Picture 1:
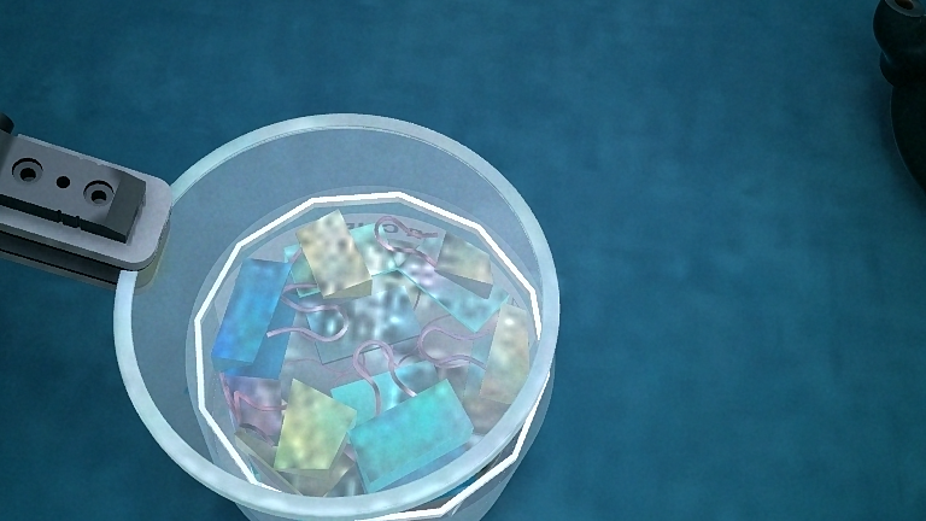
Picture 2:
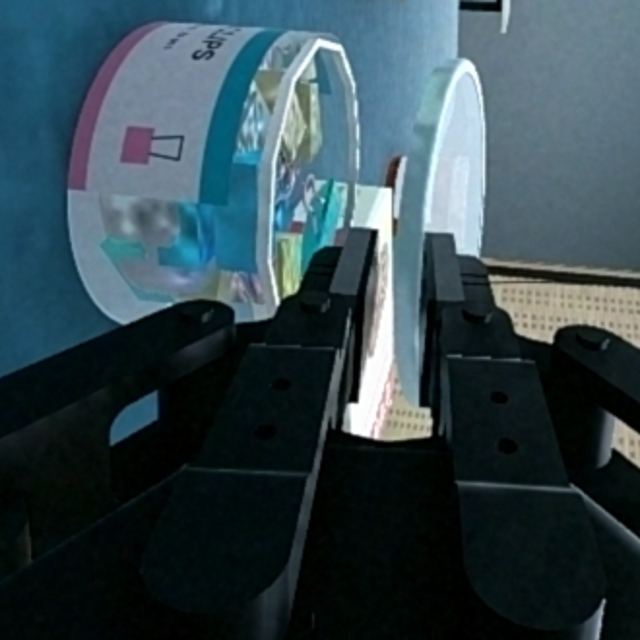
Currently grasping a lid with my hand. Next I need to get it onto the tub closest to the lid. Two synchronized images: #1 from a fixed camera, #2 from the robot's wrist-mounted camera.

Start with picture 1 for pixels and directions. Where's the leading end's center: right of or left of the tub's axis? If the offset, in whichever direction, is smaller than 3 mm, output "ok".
left

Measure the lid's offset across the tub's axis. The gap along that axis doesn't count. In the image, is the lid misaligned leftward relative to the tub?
Yes

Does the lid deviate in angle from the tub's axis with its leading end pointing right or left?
right

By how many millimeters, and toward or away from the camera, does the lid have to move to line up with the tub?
5 mm away from the camera.

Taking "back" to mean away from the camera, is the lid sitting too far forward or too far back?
too far forward

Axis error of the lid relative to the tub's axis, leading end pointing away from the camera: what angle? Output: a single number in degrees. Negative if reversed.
-2.1

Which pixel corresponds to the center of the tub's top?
[371, 349]

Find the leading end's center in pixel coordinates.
[340, 306]

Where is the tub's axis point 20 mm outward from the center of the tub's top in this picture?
[374, 321]

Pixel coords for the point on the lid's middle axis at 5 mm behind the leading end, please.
[338, 297]

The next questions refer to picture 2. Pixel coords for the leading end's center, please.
[439, 228]

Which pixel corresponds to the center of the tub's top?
[323, 191]

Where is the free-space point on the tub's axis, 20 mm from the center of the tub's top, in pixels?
[384, 196]

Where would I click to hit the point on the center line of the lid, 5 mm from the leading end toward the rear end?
[456, 229]

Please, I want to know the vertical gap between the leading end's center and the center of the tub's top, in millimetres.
39 mm

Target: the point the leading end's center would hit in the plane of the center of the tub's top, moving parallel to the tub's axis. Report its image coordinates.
[315, 217]

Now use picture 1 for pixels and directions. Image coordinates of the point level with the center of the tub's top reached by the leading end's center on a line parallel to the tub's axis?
[337, 363]

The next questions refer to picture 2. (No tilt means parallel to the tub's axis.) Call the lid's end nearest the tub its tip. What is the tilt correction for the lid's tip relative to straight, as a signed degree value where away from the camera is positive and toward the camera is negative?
-5.1°

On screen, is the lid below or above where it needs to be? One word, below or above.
below

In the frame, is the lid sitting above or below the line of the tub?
Below
